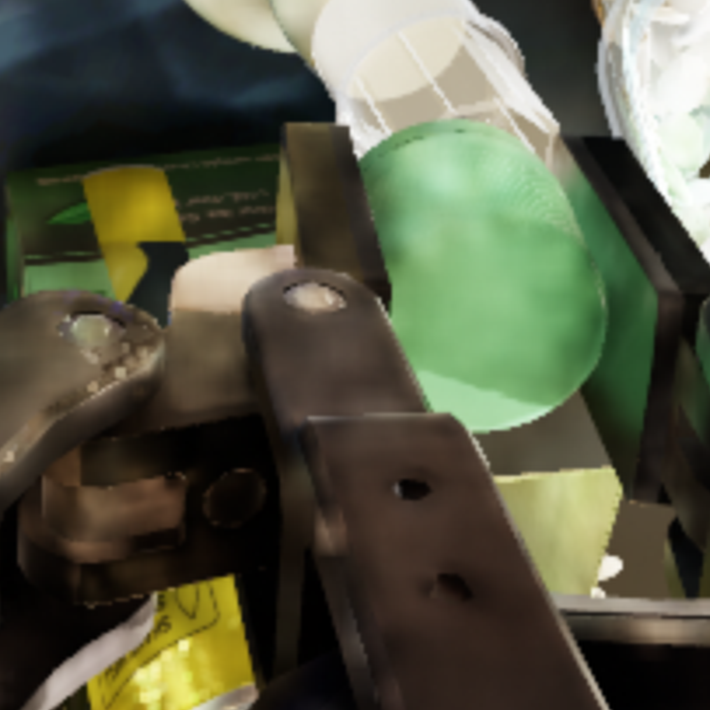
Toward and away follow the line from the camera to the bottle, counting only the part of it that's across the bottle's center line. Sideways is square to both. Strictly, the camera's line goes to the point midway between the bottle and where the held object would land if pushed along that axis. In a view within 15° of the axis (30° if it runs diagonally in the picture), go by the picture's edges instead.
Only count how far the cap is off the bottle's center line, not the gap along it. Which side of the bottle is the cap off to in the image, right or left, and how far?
Left, 6.3 mm

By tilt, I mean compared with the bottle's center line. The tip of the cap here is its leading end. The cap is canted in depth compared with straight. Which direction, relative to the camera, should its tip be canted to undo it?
Toward the camera

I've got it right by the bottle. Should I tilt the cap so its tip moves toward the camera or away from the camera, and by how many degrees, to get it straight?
Tip toward the camera, 15°

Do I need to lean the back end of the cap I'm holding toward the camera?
No.

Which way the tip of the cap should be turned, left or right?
It should be turned to the left.

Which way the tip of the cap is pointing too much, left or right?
It points too much to the right.
